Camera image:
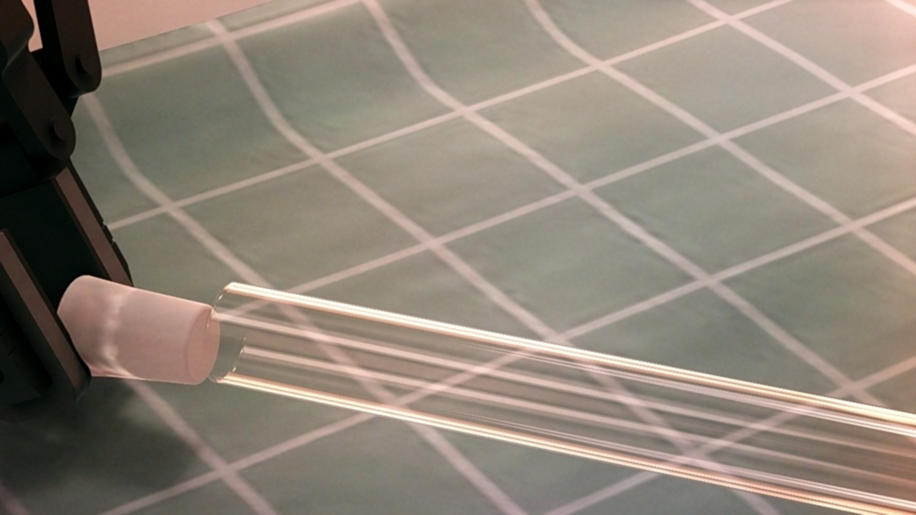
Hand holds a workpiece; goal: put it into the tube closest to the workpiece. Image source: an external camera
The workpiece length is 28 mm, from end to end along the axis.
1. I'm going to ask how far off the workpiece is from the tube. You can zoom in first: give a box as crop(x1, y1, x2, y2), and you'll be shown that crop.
crop(10, 185, 340, 515)
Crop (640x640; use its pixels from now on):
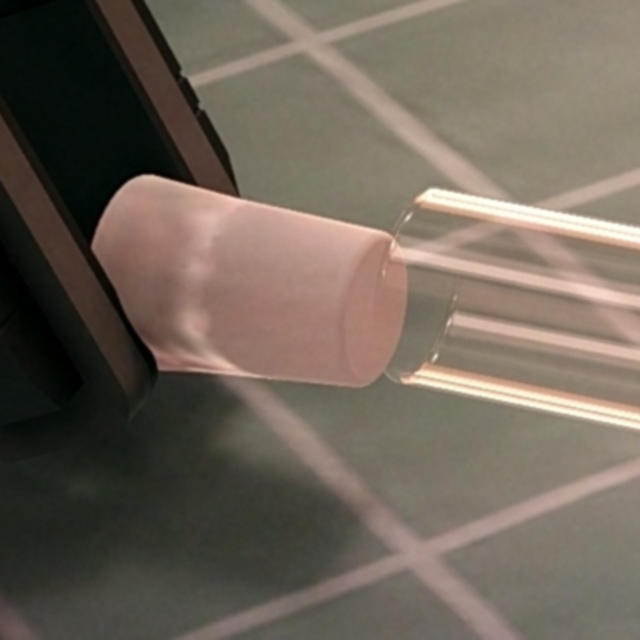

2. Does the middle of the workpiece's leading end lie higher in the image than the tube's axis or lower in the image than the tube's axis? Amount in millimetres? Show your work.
Leading end at (376, 310), tube at (416, 284)
Gap along the axis ≈ 7.0 mm
Pushed straight in, it lands at (438, 322)
Its miss has a component of 33.6 px toward the bottom of the picture
Scale that way ≈ 10.04 px/mm
Offset = 33.6 / 10.04 = 3.3 mm
=> 3.3 mm lower

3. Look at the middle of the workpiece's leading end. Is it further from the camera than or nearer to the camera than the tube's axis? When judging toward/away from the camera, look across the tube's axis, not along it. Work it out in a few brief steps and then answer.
Leading end at (376, 310), tube at (416, 284)
Gap along the axis ≈ 7.0 mm
Pushed straight in, it lands at (438, 322)
Its miss has a component of 29.8 px further from the camera
Scale that way ≈ 3.93 px/mm
Offset = 29.8 / 3.93 = 7.6 mm
=> further

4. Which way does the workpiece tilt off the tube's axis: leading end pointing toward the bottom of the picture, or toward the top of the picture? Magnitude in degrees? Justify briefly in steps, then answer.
Leading end at (376, 310)
20 mm back along its center line: (198, 281)
If it were straight, that would be at (199, 274)
The difference has a component of 7.1 px toward the bottom of the picture
At about 9.83 px/mm, that's 7.1 / 9.83 = 0.7 mm
Its back end leans asin(0.7 / 20) = 2° that way, so its leading end points toward the top of the picture
=> 2 deg up

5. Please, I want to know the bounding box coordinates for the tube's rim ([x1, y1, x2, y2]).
[376, 194, 455, 373]

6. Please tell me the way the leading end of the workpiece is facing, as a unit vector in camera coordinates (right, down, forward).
[0.93, 0.14, -0.33]

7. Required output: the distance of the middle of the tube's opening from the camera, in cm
55.8 cm

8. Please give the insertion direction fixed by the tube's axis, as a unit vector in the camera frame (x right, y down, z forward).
[0.93, 0.17, -0.32]

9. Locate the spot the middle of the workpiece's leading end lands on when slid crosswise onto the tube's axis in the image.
(352, 271)
